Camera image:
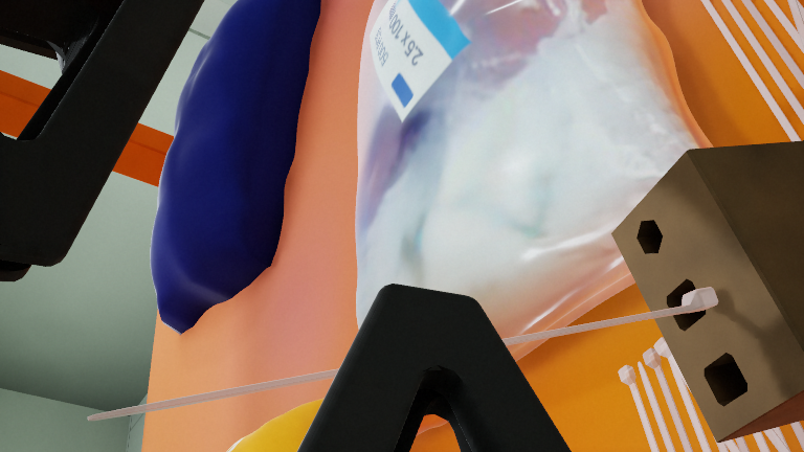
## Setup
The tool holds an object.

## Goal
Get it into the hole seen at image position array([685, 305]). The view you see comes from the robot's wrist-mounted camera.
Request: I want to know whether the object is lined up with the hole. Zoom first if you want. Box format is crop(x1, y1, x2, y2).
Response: crop(484, 132, 804, 452)
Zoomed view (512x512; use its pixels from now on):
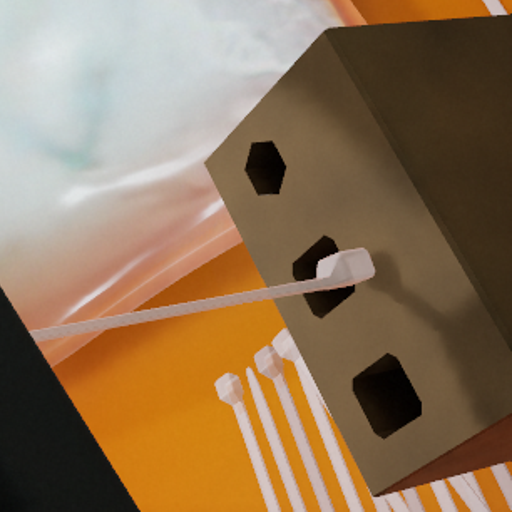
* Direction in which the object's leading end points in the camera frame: [0.90, -0.10, 0.43]
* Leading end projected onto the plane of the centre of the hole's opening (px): (371,264)
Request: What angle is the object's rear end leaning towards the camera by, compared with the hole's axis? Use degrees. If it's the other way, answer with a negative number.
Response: 0
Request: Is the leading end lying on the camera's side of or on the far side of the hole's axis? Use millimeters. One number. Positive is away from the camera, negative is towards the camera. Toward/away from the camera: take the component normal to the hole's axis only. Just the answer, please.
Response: -7.5
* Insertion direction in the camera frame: [0.90, -0.09, 0.42]
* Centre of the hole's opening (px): (322,277)
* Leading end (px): (361,265)
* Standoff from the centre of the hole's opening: 1.5 mm
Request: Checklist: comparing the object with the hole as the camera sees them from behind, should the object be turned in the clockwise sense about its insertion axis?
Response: No
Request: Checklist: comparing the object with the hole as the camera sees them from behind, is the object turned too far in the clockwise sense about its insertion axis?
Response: Yes
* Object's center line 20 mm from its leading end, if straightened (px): (208,292)
